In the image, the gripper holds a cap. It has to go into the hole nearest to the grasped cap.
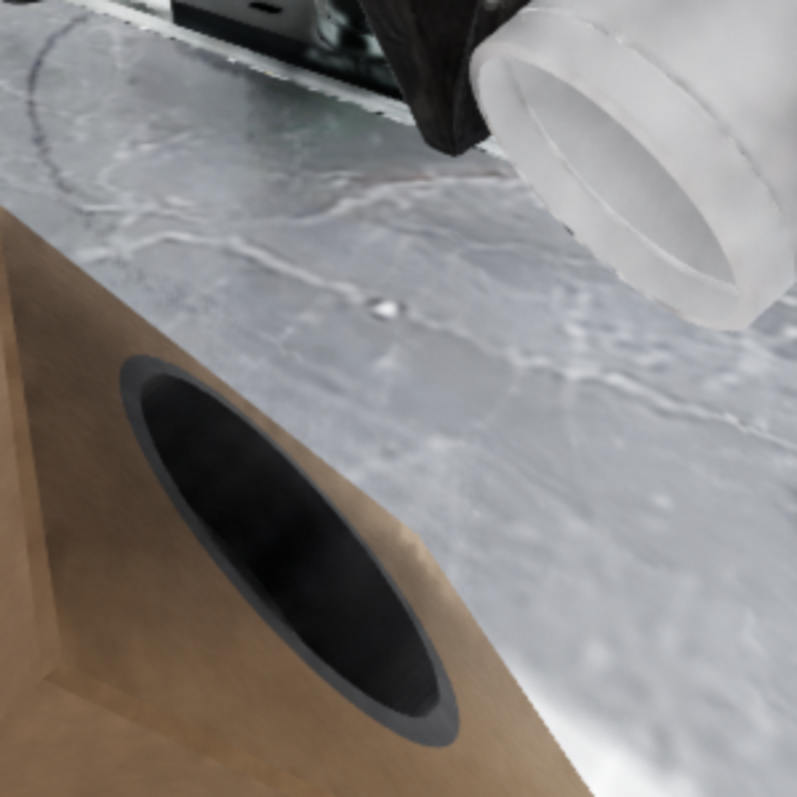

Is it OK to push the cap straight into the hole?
No. Swing the cap's tail end 3.4° toward the top of the picture and 5.3° toward the viewer, pivoting on its leading end. Move the cap 1.9 mm toward the bottom of the picture and 1.1 mm toward the viewer. Then push it straight in.
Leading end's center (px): [595, 189]
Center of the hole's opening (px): [290, 526]
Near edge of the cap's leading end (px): [646, 136]
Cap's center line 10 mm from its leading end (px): [681, 114]
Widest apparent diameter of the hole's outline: 441 px
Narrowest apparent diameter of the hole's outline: 113 px
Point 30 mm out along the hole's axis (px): [550, 267]
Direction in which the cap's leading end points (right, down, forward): [-0.76, 0.64, -0.09]
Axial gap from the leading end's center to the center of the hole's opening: 37.4 mm
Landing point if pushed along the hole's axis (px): [276, 506]
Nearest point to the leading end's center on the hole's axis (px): [614, 203]
